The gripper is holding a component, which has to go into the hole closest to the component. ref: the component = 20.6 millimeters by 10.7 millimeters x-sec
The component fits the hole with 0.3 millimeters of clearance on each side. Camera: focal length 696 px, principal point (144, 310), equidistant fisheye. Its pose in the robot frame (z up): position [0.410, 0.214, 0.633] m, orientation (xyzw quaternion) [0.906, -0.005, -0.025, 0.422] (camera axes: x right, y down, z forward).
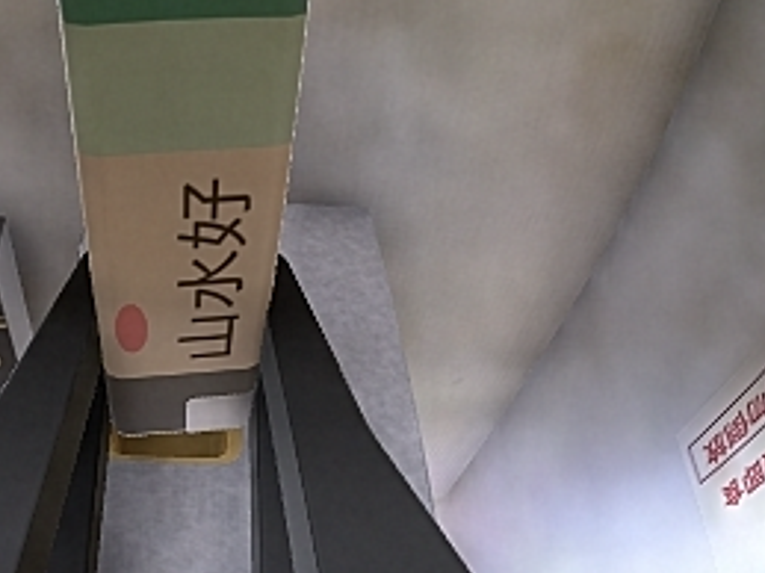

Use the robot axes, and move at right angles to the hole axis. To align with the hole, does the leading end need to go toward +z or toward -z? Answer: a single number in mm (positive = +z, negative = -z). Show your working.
Move to the right ≈ -1.8 mm, along [1.00, 0.00, -0.01]
Move away from the viewer ≈ 6.7 mm, along [-0.01, 0.00, -1.00]
z: -1.8 × -0.01 + 6.7 × -1.0 = -6.7 mm
=> -6.7
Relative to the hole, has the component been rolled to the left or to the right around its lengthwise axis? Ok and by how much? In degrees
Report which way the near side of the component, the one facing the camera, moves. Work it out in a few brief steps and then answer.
Across its leading end, its midline runs from (114, 415) to (246, 404)
Matched to the hole, that would run from (114, 408) to (246, 410)
So it's rolled about 7° to the right
=> Right, 7°
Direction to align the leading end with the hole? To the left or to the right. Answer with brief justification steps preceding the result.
Leading end at (180, 409), hole at (169, 428)
Gap along the axis ≈ 17.0 mm
Pushed straight in, it lands at (179, 463)
Its miss has a component of 10.3 px to the right
Scale that way ≈ 5.86 px/mm
Offset = 10.3 / 5.86 = 1.8 mm
=> Left
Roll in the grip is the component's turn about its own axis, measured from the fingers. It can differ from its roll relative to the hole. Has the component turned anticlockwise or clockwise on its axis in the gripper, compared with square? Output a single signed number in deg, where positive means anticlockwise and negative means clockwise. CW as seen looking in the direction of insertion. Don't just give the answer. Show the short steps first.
Across its leading end, its midline runs from (114, 415) to (246, 404)
Square in the fingers, that would run from (115, 407) to (246, 411)
So it's rolled about 8° anticlockwise
=> 8
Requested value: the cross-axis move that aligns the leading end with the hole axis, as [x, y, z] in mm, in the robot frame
[-1.8, 0.0, -6.7]
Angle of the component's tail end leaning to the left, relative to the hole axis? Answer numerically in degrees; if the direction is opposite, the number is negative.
0
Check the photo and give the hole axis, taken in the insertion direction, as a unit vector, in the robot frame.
[0.00, -1.00, 0.00]
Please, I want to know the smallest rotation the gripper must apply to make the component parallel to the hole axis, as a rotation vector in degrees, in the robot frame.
[0, 0, 0]
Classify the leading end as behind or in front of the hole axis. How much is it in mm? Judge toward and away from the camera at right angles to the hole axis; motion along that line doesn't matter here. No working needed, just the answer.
In front, 6.7 mm
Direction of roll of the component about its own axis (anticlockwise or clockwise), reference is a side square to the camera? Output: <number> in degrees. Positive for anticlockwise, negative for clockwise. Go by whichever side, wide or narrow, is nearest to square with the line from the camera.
7
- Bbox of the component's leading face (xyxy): [113, 378, 251, 442]
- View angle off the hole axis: 30°
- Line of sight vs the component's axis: 32°
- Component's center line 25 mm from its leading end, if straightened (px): (183, 298)
